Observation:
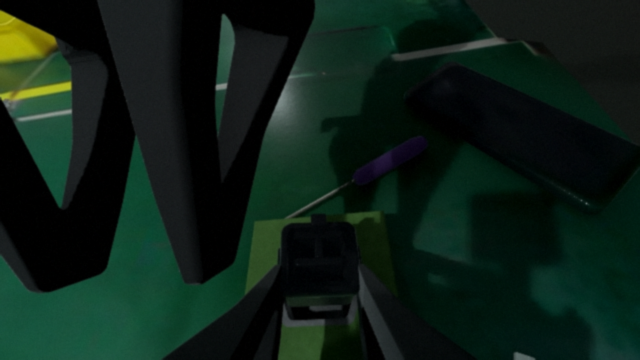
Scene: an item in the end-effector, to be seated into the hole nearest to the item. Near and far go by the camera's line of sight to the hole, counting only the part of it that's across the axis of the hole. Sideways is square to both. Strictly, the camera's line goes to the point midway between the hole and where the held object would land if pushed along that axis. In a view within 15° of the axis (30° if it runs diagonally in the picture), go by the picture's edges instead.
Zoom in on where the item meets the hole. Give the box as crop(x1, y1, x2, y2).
crop(240, 190, 410, 360)
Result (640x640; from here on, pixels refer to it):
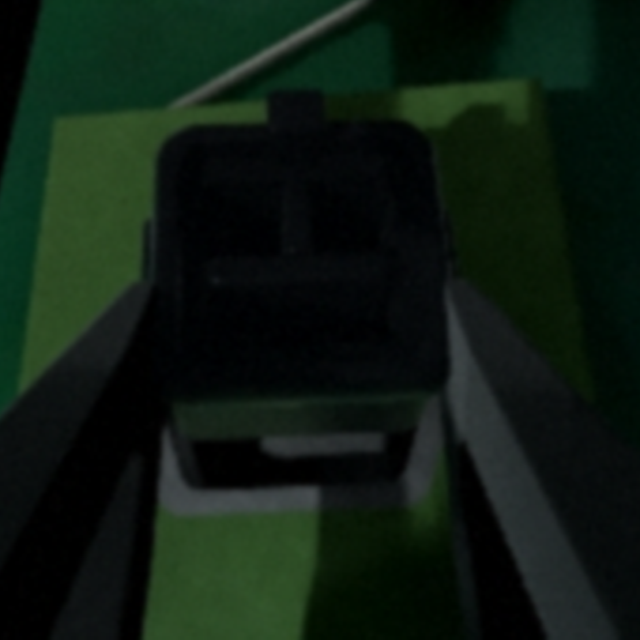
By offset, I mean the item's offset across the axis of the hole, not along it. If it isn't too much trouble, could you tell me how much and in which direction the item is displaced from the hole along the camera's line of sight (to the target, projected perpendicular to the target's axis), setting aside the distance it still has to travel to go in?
2.0 mm toward the camera
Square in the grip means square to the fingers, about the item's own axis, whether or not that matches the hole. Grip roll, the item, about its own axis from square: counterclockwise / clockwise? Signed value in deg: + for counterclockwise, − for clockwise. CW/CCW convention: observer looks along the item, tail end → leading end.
2
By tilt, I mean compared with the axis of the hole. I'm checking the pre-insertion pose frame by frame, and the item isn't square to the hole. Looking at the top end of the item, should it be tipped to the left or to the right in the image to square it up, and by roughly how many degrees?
To the left, about 9°
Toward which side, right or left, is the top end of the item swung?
right
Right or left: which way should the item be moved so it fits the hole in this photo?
left
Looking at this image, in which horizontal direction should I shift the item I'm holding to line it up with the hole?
To the left.
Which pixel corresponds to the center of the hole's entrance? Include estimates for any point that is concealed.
(291, 371)
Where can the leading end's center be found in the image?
(295, 321)
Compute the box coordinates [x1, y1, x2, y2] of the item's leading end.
[175, 215, 422, 443]
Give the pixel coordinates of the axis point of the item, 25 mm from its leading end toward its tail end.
(300, 237)
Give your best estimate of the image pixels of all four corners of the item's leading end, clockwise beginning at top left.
(181, 221), (399, 215), (422, 433), (175, 443)
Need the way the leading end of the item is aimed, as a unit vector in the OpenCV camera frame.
[-0.03, 0.60, 0.80]
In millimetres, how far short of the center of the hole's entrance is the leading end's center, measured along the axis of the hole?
22.0 mm
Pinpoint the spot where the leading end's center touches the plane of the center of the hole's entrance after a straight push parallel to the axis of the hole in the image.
(318, 373)
